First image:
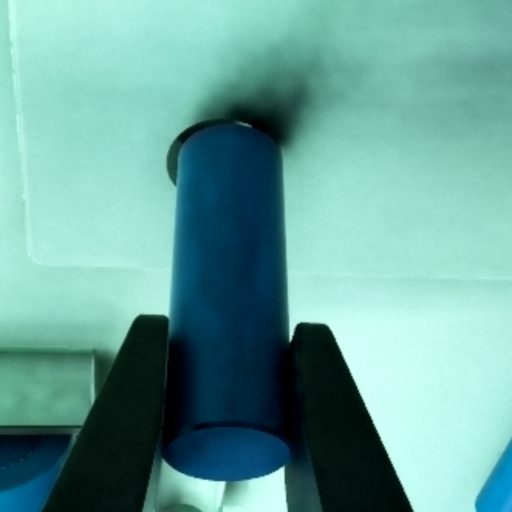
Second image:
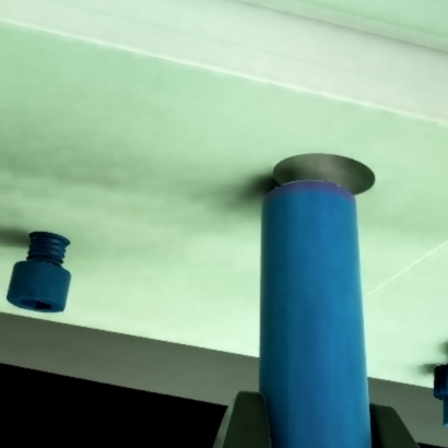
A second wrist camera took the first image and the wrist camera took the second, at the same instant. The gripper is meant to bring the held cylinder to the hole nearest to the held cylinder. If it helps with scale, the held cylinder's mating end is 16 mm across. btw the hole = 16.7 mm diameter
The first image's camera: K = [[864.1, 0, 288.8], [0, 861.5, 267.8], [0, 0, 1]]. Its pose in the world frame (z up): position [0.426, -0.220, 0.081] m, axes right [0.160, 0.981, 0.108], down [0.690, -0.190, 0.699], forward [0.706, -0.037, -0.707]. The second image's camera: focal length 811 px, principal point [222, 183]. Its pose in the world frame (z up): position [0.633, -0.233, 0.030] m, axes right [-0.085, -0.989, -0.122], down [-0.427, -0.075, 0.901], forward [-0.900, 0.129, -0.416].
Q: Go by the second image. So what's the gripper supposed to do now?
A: Swing the held cylinder's tail end 5° to the left and 7° away from the viewer, pivoting on its leading end. Move the held cylinder 2.1 mm to the right and 3.1 mm toward the viewer. Then slide it straight in.
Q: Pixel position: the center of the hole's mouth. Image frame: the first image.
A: [220, 163]
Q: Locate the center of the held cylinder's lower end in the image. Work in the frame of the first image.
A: [230, 159]
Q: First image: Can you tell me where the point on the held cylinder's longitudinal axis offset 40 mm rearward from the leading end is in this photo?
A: [228, 386]
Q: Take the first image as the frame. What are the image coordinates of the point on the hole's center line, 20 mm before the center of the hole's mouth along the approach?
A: [227, 248]
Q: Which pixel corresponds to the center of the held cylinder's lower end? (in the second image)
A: [308, 203]
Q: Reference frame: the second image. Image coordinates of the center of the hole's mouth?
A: [323, 177]
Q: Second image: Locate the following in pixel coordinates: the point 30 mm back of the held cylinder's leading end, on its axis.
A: [312, 376]
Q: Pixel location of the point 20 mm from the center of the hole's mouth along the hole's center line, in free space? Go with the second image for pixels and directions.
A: [314, 292]
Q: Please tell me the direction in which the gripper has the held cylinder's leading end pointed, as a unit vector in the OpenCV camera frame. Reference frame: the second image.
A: [0.04, -0.85, 0.53]
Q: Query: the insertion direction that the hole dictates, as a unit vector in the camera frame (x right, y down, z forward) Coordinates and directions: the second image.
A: [0.12, -0.90, 0.42]
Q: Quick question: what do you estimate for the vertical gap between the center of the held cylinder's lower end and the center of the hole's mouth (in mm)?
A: 3.6 mm
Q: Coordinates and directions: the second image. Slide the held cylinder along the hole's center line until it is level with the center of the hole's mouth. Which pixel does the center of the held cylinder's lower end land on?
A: [310, 184]
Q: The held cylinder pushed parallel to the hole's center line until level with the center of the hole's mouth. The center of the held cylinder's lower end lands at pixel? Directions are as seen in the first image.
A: [229, 145]
